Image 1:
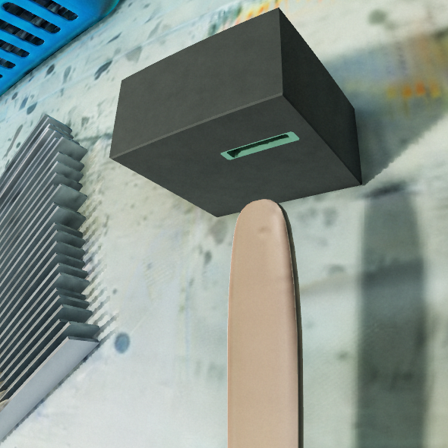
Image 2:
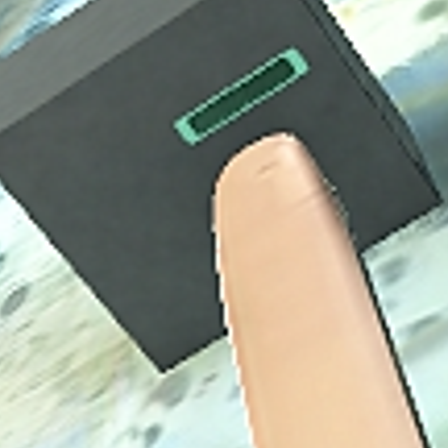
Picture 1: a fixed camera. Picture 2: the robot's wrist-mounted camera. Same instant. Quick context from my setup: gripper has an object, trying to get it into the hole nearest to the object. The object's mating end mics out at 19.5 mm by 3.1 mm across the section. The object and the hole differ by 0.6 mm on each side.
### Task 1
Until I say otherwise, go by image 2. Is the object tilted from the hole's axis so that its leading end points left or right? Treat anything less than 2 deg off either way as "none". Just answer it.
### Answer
none
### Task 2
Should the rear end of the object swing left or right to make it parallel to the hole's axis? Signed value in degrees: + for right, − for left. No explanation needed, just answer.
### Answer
-1.1
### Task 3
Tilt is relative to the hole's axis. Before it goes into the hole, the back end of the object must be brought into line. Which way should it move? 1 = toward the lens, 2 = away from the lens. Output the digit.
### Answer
1
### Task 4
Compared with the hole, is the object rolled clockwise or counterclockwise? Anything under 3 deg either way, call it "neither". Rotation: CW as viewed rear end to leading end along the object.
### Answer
neither
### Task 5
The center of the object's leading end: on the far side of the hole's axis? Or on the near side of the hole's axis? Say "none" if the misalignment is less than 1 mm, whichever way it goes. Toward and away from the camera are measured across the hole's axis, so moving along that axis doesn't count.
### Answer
Far side
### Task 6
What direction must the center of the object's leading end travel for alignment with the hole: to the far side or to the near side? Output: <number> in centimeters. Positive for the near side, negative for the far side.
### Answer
0.24
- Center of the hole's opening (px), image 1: [258, 146]
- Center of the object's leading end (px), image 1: [261, 201]
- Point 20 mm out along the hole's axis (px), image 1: [258, 208]
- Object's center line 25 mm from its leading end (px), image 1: [263, 288]
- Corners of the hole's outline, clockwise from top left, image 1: [225, 152], [286, 133], [293, 140], [233, 158]
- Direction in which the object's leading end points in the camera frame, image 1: [-0.01, -0.98, 0.21]
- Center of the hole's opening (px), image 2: [241, 96]
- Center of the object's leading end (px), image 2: [256, 152]
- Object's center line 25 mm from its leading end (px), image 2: [279, 231]
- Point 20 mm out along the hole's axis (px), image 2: [253, 147]
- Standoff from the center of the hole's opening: 1.70 cm
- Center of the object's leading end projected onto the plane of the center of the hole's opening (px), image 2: [245, 108]
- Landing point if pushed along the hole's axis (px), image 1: [260, 150]
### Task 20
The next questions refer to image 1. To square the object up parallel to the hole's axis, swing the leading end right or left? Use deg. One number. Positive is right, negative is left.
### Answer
1.6
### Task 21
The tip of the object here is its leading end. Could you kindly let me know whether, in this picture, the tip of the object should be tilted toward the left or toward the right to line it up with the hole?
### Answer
The tip should be tilted toward the right.
